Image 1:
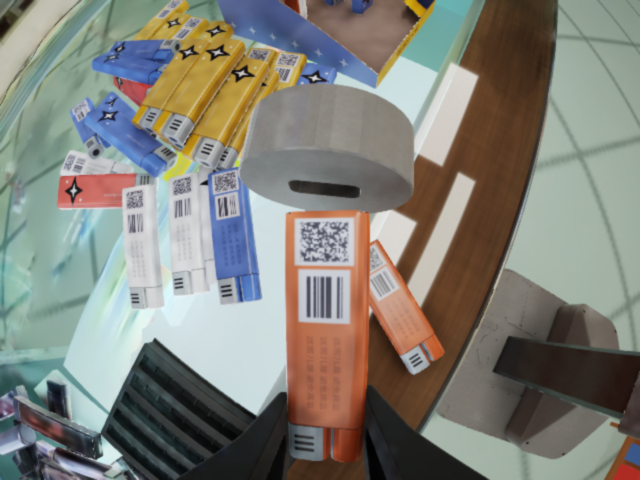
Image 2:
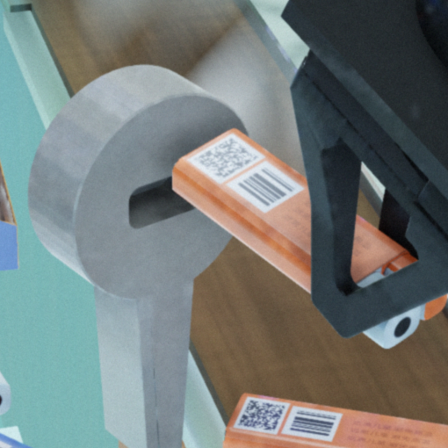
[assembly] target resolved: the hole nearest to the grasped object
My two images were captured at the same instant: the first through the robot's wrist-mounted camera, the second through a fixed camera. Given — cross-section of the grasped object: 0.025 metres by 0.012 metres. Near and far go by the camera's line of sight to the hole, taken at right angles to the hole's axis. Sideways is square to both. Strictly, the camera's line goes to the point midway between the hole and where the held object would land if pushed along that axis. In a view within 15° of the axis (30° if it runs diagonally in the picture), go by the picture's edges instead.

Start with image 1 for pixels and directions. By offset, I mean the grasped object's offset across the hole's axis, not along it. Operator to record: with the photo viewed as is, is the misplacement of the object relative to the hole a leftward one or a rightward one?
Rightward
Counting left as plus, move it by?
2 mm
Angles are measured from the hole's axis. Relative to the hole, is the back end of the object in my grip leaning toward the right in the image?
Yes
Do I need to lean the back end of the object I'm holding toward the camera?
Yes.
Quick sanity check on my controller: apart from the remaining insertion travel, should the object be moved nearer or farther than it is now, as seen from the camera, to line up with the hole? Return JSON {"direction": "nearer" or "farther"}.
{"direction": "farther"}
